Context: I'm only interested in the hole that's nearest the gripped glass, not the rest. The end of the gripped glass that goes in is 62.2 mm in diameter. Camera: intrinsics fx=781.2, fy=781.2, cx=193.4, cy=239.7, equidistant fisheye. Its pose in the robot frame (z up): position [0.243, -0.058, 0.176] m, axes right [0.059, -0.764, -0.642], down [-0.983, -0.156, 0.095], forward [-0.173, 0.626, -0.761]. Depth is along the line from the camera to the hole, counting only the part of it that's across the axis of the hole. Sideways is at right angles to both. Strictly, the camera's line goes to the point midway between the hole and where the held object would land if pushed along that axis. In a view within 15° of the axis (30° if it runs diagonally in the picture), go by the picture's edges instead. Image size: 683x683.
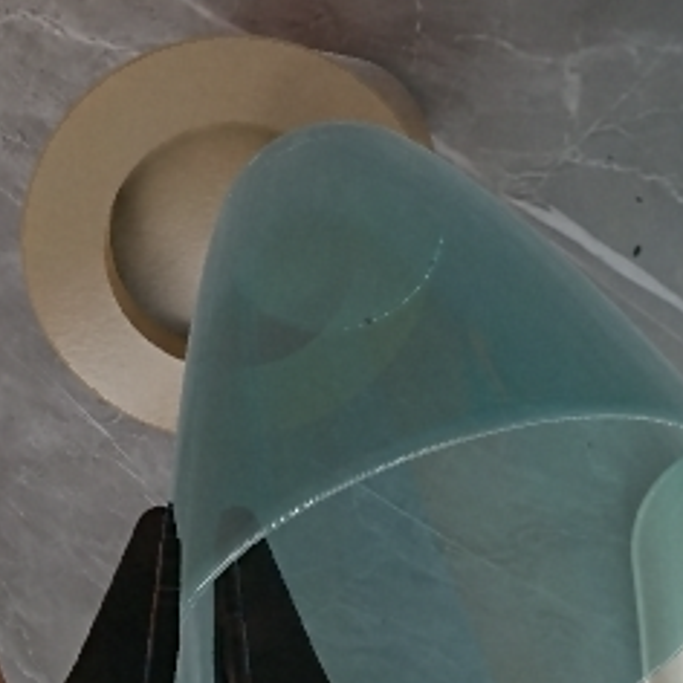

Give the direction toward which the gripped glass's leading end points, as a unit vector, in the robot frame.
[0.30, 0.64, -0.71]

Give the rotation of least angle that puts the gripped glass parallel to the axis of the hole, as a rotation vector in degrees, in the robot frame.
[-1, 10, 9]

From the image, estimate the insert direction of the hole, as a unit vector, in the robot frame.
[0.07, 0.66, -0.75]

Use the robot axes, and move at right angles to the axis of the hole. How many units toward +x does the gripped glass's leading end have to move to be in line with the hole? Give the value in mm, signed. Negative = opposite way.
-9

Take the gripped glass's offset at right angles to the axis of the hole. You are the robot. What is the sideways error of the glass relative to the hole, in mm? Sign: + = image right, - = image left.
+24 mm

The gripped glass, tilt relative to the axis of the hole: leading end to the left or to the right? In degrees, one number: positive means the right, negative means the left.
6

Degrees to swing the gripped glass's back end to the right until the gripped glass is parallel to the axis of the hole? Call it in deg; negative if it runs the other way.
6

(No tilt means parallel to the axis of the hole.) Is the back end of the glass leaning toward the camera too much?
No
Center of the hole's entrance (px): (232, 250)
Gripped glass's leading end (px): (334, 230)
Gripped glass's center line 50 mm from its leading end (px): (381, 352)
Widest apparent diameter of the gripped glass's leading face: 233 px
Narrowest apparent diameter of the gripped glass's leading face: 205 px

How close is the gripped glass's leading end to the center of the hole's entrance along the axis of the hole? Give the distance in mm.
Hard to tell from this far: roughly 0 to 16 mm. A closer look would settle it.
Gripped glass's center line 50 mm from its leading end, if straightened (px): (387, 295)
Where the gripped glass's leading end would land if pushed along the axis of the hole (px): (327, 221)
